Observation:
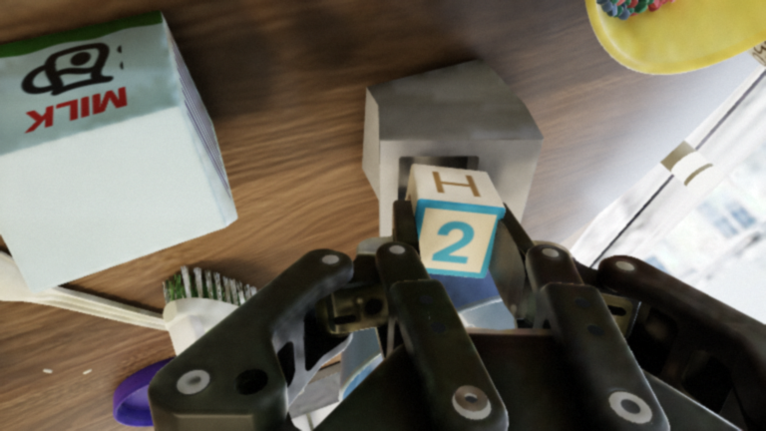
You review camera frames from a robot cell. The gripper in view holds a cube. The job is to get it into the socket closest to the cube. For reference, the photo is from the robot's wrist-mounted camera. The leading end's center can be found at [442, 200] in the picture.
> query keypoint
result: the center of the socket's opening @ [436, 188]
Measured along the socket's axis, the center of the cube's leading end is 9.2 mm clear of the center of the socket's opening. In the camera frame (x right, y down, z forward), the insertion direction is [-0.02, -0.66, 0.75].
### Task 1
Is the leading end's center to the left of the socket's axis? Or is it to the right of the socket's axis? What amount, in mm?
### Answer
2 mm right
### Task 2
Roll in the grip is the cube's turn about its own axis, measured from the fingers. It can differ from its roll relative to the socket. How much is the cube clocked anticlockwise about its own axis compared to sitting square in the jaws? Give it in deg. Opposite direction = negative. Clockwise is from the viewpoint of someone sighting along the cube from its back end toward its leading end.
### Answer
-5
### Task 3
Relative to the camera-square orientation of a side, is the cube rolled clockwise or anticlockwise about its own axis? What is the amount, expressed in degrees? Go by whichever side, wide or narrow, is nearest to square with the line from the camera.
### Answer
25 degrees clockwise
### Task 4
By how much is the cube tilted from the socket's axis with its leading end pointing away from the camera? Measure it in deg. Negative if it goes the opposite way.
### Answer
11
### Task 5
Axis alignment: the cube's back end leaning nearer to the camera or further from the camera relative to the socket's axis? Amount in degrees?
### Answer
11 degrees nearer
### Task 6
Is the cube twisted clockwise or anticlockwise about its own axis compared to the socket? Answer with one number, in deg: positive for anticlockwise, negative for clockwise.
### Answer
-7
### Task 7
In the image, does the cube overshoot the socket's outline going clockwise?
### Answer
Yes.
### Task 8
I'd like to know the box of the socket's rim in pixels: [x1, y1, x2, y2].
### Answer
[397, 155, 479, 217]
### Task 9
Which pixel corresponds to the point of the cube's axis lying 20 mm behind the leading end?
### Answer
[449, 226]
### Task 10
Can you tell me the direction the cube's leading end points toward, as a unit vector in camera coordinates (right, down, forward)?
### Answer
[-0.02, -0.50, 0.86]
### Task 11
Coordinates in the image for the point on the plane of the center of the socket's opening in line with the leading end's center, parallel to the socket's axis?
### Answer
[439, 187]
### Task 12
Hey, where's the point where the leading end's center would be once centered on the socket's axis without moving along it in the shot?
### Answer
[438, 202]
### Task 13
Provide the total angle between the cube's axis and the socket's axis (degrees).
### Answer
11
